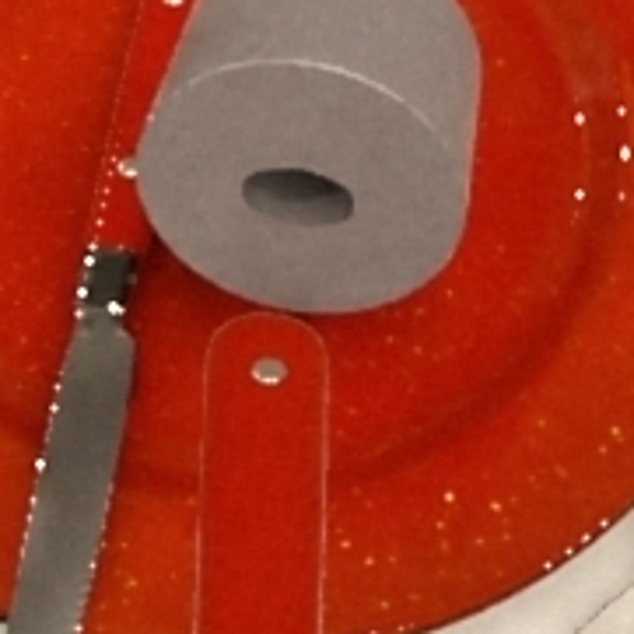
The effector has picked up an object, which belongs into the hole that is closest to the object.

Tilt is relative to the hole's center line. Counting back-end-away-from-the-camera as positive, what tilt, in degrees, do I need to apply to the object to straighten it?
7 degrees
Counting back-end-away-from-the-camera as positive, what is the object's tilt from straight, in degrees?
-7 degrees
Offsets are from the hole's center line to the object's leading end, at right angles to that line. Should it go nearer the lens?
No
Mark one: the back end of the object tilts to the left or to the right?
right
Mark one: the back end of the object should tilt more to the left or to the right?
left
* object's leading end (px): (267, 322)
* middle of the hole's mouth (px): (297, 198)
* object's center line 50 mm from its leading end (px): (259, 575)
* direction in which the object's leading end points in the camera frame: [0.06, -0.76, 0.65]
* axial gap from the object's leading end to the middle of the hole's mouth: 35.1 mm
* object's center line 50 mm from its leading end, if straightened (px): (199, 588)
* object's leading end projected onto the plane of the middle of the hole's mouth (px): (303, 180)
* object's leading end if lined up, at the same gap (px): (261, 340)
